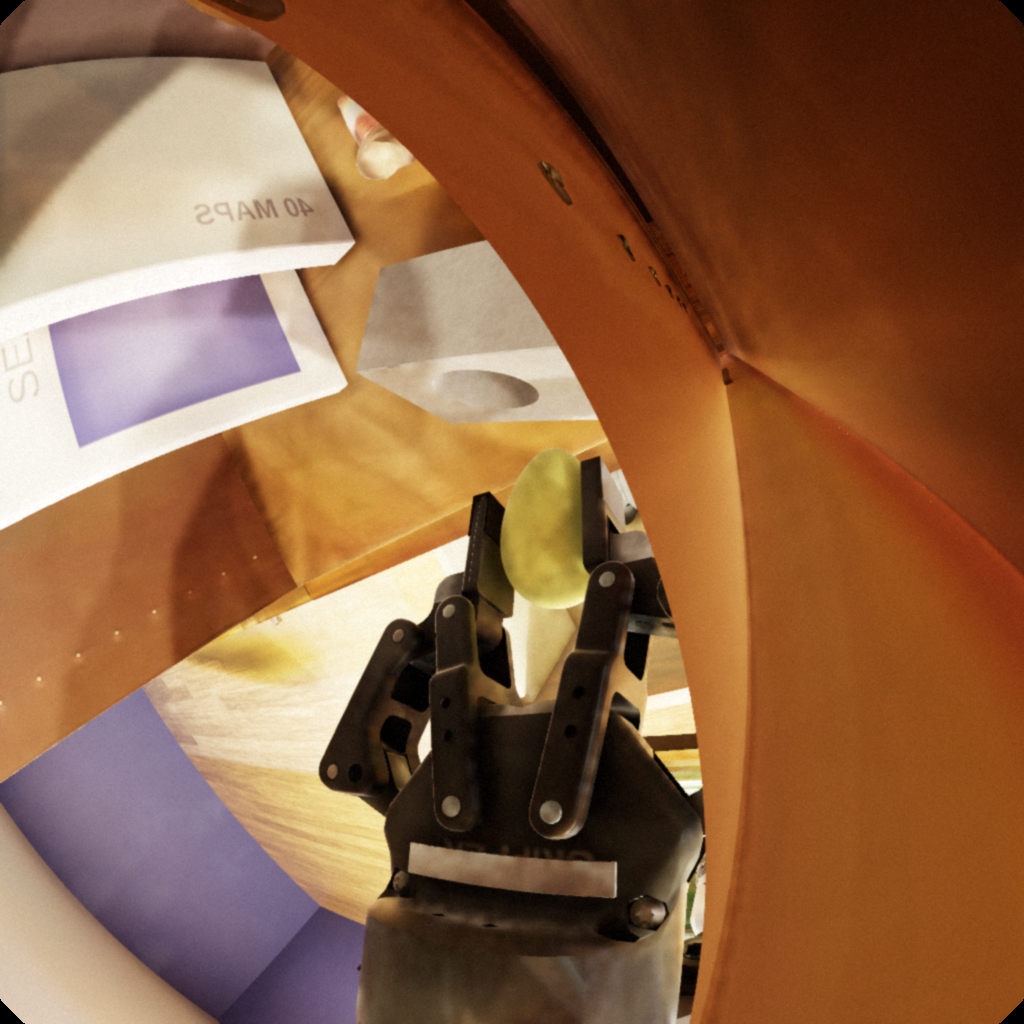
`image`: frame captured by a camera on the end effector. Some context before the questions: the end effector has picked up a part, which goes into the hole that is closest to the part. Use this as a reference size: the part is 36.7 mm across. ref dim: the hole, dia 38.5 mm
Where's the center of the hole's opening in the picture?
[485, 391]
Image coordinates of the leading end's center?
[554, 449]
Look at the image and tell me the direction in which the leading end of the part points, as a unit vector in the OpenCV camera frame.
[-0.01, -0.99, 0.16]
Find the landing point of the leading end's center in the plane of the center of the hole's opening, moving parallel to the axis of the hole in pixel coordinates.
[559, 397]
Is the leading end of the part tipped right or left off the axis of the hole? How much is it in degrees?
7° left
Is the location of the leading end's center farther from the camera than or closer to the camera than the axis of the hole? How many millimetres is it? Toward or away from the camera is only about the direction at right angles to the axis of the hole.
3 mm closer
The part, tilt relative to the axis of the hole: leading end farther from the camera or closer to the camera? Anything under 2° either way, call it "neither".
farther
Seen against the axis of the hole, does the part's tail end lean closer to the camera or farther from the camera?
closer
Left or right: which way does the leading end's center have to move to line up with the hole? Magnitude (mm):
26 mm left
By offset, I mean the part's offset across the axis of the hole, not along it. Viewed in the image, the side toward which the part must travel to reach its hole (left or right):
Left
